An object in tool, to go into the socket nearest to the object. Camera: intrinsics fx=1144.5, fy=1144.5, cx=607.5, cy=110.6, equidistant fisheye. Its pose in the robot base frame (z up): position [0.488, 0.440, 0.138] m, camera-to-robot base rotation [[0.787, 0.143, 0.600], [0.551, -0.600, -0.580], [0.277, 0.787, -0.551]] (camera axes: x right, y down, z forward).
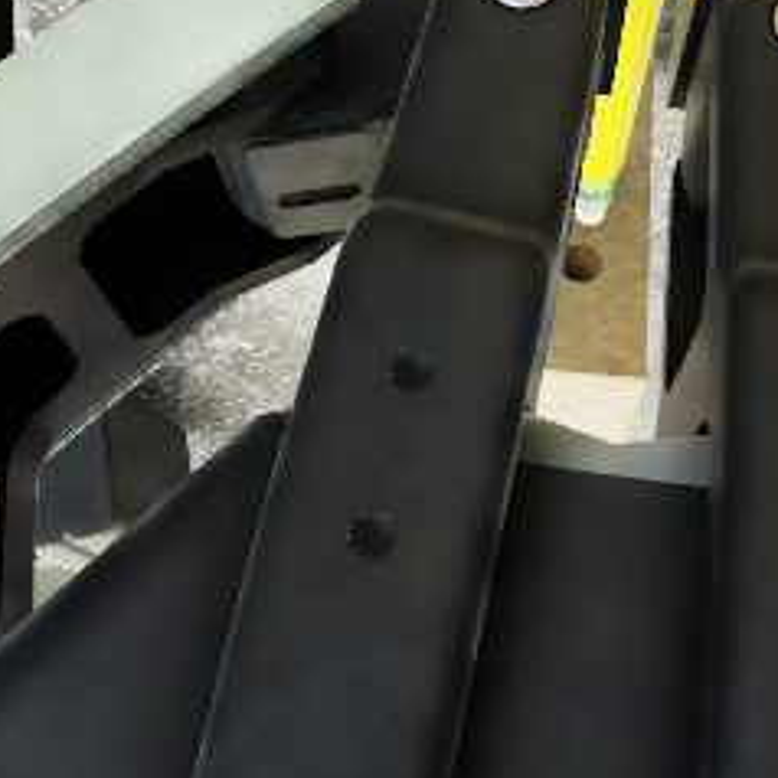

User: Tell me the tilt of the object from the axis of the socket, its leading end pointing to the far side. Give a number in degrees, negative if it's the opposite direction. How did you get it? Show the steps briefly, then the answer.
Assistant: Leading end at (589, 211)
50 mm back along its center line: (612, 99)
If it were straight, that would be at (621, 49)
The difference has a component of 47.1 px to the near side
At about 4.83 px/mm, that's 47.1 / 4.83 = 9.8 mm
Its back end leans asin(9.8 / 50) = 11° that way, so its leading end points to the far side
=> 11
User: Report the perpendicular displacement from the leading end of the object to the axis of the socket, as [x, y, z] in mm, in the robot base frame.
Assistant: [-0.9, -0.5, 2.9]
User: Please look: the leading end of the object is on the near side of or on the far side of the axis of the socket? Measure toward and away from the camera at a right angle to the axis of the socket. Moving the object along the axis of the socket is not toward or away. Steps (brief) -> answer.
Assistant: Leading end at (589, 211), socket at (580, 263)
Gap along the axis ≈ 15.7 mm
Pushed straight in, it lands at (581, 250)
Its miss has a component of 12.7 px to the far side
Scale that way ≈ 4.15 px/mm
Offset = 12.7 / 4.15 = 3.1 mm
=> Far side
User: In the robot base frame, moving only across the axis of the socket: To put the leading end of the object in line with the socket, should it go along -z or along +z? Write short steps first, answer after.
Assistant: Move right ≈ 0.3 mm, along [0.80, 0.42, 0.43]
Move to the far side ≈ -3.1 mm, along [0.38, 0.20, -0.91]
z: 0.3 × 0.43 + -3.1 × -0.91 = 3.0 mm
=> +z
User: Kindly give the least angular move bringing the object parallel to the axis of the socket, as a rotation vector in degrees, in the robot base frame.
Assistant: [-9, -5, -5]
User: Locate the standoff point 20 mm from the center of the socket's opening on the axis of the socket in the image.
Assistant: (590, 213)
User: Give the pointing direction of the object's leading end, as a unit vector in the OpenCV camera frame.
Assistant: [-0.09, 0.43, 0.90]
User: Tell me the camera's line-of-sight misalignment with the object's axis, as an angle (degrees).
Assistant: 21°
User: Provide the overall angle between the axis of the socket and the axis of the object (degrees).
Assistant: 11°
